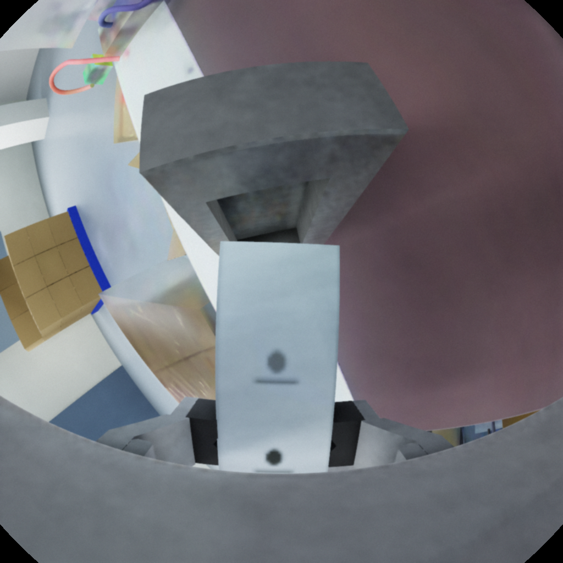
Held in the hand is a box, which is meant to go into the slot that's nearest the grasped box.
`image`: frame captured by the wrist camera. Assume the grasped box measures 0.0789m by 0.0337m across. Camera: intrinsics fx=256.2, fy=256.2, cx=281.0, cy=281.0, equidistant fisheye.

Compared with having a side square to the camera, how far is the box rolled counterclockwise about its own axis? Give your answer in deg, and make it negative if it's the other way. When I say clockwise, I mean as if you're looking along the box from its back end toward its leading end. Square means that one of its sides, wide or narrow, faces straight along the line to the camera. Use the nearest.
-1
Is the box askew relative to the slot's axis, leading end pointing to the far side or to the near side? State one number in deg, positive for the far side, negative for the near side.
0
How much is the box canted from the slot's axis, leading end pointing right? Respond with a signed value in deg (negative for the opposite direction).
14
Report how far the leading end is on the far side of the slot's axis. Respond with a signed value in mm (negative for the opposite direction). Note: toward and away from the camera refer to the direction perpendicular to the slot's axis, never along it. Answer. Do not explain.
2.1
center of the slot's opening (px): (270, 231)
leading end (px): (278, 266)
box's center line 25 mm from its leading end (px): (276, 324)
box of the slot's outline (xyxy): [205, 178, 330, 259]
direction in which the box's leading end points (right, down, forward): [0.03, -0.99, 0.11]
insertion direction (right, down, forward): [-0.22, -0.97, 0.10]
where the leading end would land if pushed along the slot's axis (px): (270, 232)
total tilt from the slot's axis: 14°
